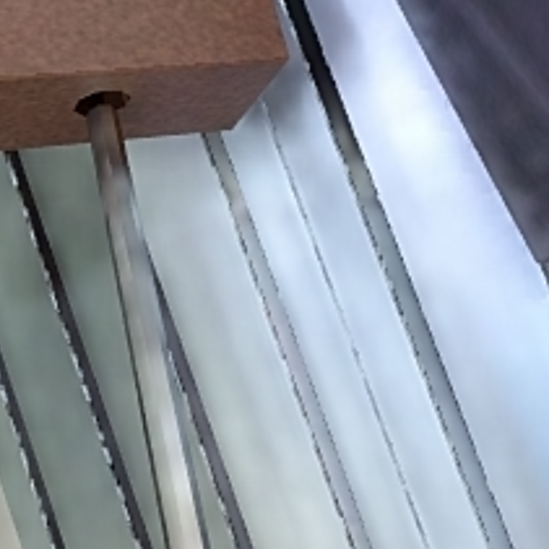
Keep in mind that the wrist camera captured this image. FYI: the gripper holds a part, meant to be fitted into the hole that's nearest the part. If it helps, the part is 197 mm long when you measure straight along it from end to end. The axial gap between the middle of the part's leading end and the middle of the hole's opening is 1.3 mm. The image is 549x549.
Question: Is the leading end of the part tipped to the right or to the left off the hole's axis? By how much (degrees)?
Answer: 1° right

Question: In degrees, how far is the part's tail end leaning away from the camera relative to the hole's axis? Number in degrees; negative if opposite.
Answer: -19

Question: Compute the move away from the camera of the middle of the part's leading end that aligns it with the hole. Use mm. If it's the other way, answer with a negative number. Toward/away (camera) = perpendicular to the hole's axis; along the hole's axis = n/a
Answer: -2
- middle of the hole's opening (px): [102, 103]
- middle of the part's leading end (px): [101, 115]
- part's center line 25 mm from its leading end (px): [123, 223]
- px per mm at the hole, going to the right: 5.5
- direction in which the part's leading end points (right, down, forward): [-0.17, -0.77, 0.62]
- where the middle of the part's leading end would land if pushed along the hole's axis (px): [100, 109]
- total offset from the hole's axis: 3 mm
